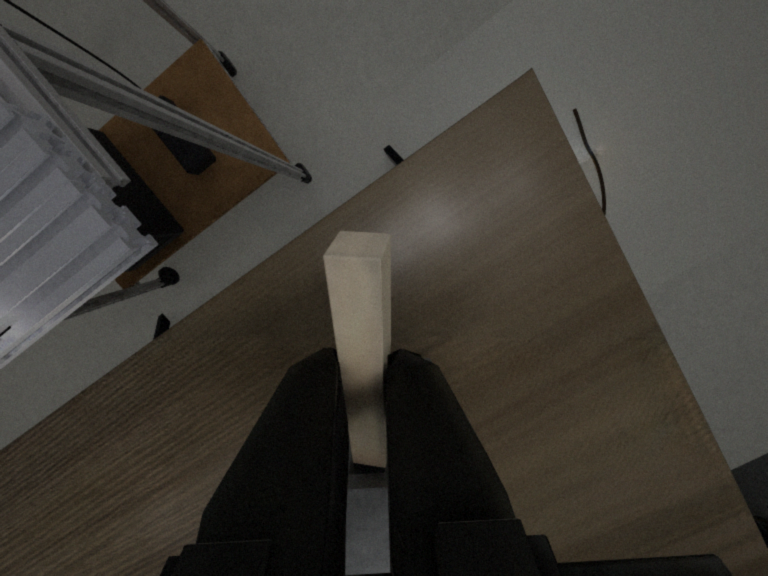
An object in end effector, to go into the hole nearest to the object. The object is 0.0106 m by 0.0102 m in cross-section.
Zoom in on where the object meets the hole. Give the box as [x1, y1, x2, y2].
[260, 260, 520, 520]
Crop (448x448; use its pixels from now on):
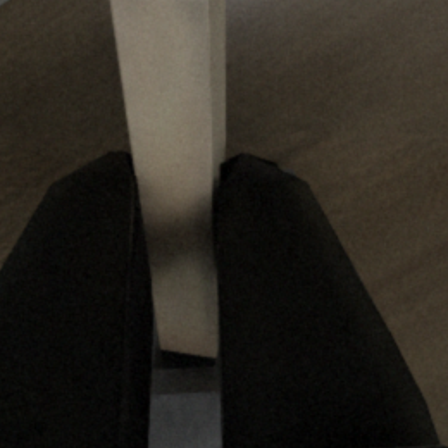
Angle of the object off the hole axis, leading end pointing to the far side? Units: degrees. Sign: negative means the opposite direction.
20
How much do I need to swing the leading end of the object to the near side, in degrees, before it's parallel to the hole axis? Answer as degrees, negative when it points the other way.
20
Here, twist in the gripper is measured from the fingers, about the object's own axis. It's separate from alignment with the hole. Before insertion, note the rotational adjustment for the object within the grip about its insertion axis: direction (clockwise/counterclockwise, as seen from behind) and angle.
Counterclockwise, 12°
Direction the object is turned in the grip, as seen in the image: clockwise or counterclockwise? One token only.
clockwise
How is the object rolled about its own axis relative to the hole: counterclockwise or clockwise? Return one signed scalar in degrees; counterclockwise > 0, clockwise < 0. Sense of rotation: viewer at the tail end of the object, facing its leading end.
-11
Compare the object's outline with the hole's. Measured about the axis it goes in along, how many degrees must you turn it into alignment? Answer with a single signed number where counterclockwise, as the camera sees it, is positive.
+11 degrees
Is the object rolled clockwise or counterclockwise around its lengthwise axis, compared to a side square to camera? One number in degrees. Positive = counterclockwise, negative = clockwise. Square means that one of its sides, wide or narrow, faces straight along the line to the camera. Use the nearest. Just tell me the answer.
-15
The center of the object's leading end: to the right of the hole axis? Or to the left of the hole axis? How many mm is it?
1.7 mm right
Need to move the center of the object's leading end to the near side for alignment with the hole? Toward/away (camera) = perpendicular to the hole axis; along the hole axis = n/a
no
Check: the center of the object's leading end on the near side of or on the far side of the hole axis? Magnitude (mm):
2.7 mm to the near side
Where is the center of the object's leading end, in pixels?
(194, 324)
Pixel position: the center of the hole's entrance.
(186, 342)
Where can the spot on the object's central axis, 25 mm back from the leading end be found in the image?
(188, 236)
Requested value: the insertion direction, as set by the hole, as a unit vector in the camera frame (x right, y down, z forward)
[0.05, 0.97, 0.24]
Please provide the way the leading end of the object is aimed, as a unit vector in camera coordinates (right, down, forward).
[0.02, 0.83, 0.56]
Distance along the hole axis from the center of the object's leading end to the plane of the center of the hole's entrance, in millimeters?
6.2 mm
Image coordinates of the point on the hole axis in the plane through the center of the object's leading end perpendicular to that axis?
(183, 314)
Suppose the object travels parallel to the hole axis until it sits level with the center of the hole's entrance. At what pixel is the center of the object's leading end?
(196, 352)
